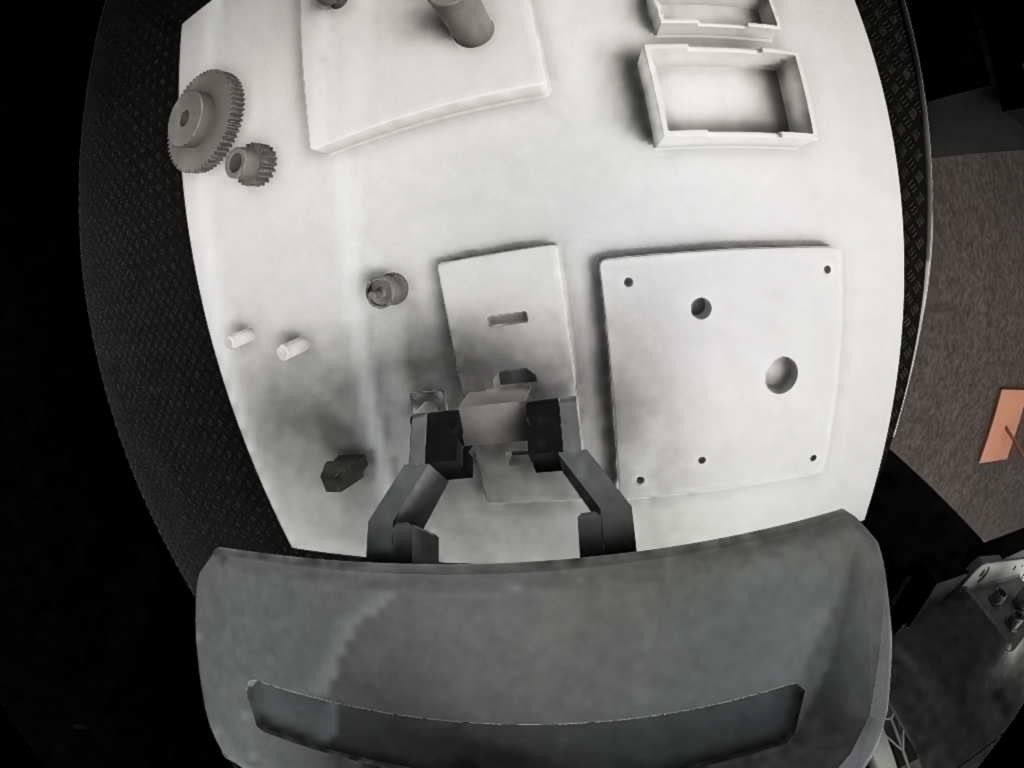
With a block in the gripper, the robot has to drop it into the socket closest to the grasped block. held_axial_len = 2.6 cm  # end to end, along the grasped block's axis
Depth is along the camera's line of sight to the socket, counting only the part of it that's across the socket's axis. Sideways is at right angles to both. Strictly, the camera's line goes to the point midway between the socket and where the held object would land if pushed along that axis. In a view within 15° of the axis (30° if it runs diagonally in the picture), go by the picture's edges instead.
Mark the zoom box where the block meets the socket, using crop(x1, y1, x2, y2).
crop(420, 300, 580, 460)
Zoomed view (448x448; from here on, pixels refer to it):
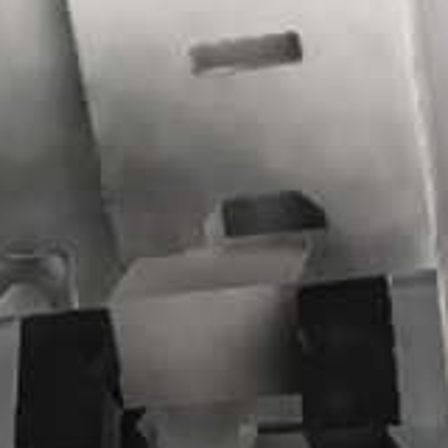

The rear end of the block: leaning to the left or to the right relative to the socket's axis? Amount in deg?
1° right

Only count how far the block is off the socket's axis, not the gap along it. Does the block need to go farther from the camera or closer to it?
Farther from the camera, by 4.7 mm.

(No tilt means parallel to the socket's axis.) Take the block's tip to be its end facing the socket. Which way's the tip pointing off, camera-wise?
Away from the camera.

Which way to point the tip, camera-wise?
Toward the camera.

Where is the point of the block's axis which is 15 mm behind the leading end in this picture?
(223, 314)

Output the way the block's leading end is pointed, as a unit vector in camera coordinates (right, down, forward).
[0.11, -0.26, 0.96]

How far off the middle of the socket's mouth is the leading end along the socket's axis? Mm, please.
30.9 mm

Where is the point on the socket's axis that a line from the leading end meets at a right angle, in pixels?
(228, 307)

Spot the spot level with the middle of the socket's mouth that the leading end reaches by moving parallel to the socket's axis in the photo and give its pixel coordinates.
(275, 199)

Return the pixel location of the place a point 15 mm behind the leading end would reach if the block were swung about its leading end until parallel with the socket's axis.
(216, 324)

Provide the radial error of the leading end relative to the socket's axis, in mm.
4.7
